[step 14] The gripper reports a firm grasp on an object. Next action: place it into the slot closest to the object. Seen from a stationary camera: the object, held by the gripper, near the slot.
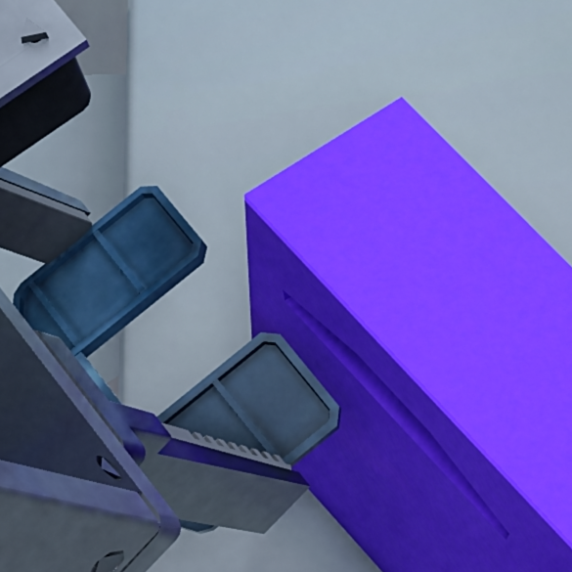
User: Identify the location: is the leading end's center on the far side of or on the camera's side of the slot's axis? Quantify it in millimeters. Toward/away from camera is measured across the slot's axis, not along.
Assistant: 14 mm to the far side

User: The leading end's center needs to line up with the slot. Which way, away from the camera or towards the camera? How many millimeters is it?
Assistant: 14 mm towards

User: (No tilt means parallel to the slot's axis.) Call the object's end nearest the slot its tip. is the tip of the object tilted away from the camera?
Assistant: no

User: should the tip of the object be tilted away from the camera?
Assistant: yes

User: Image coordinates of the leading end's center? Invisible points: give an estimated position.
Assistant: x=245, y=292

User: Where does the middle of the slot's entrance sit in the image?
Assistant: x=393, y=405

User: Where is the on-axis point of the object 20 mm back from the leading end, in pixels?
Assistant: x=160, y=361

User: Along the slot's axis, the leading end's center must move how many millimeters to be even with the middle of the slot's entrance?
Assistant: 7 mm

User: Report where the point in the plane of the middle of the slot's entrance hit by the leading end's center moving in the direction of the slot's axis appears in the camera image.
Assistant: x=276, y=272

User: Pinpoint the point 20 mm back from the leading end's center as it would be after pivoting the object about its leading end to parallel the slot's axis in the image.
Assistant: x=157, y=348
